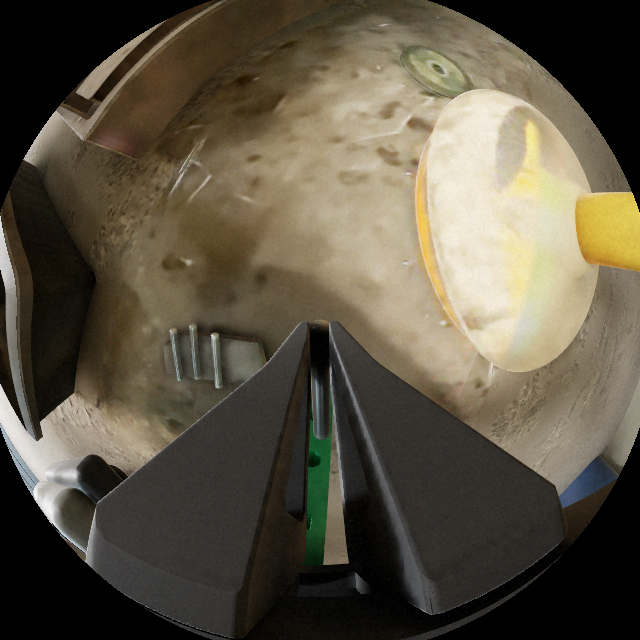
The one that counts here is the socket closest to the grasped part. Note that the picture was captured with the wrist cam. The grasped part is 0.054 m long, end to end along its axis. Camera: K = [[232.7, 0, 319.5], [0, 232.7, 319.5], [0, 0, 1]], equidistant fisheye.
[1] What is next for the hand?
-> Swing the grasped part's rear end 6° to the right, pivoting on its leading end. Move the grasped part 4.1 mm to the left and 3.1 mm further from the camera. Then guide it straight in.

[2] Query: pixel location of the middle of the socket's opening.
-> (310, 458)

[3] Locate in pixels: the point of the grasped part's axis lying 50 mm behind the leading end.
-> (319, 332)

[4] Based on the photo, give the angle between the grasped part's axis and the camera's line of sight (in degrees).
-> 45°

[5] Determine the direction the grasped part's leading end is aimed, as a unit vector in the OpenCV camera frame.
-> [0.02, 0.96, 0.28]

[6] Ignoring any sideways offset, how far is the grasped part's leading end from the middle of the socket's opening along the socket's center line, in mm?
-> 21.0 mm

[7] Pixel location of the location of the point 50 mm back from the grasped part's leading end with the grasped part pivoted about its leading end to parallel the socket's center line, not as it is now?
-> (334, 332)

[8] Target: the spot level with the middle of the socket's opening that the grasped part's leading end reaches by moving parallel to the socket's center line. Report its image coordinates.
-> (318, 464)
